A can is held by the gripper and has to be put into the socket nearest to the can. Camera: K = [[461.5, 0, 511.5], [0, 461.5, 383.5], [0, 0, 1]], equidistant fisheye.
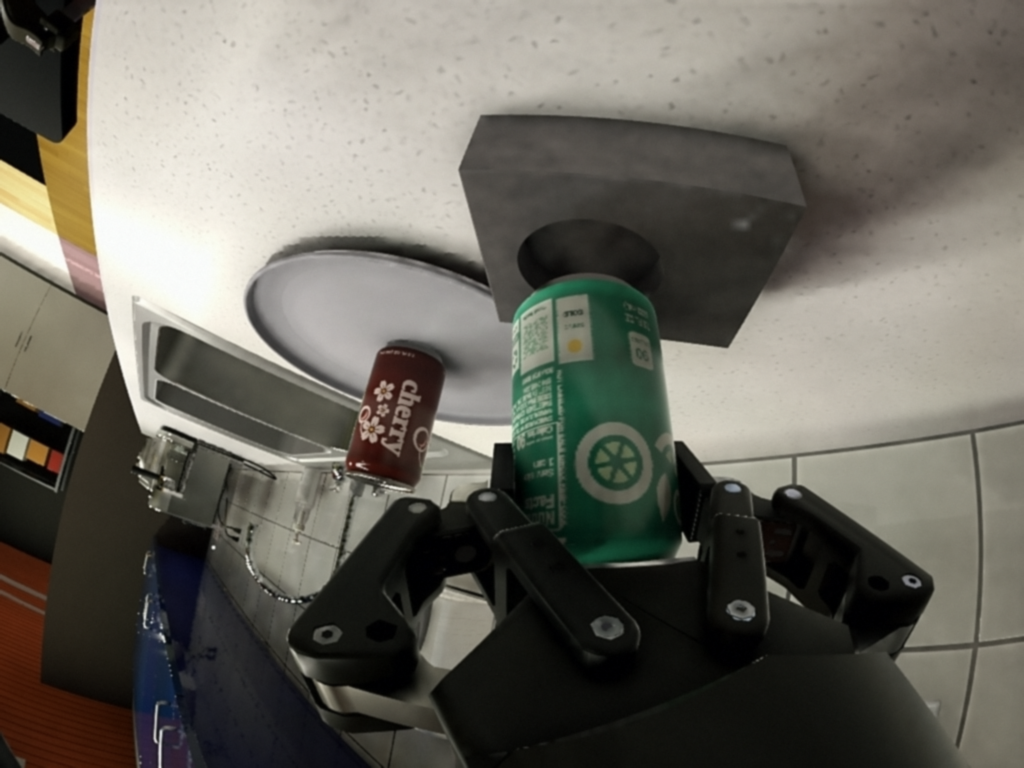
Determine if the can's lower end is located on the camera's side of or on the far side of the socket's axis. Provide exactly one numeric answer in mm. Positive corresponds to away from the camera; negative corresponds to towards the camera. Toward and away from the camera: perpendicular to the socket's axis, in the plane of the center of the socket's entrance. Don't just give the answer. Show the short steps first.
Leading end at (583, 306), socket at (589, 270)
Gap along the axis ≈ 9.0 mm
Pushed straight in, it lands at (585, 288)
Its miss has a component of 19.1 px away from the camera
Scale that way ≈ 1.45 px/mm
Offset = 19.1 / 1.45 = 13.2 mm
Final answer: 13.2
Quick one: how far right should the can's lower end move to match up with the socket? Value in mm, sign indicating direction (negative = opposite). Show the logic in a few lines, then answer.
Leading end at (583, 306), socket at (589, 270)
Gap along the axis ≈ 9.0 mm
Pushed straight in, it lands at (585, 288)
Its miss has a component of 2.3 px left
Scale that way ≈ 2.46 px/mm
Offset = 2.3 / 2.46 = 0.9 mm
Final answer: 0.9
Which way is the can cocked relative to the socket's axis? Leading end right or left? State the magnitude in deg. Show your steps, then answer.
Leading end at (583, 306)
50 mm back along its center line: (591, 423)
If it were straight, that would be at (567, 422)
The difference has a component of 23.5 px right
At about 2.76 px/mm, that's 23.5 / 2.76 = 8.5 mm
Its tail end leans asin(8.5 / 50) = 10° that way, so its leading end points left
Final answer: Left, 10 deg
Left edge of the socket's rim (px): (517, 261)
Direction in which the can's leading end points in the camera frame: [0.01, -0.91, 0.41]
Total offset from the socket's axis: 13.2 mm
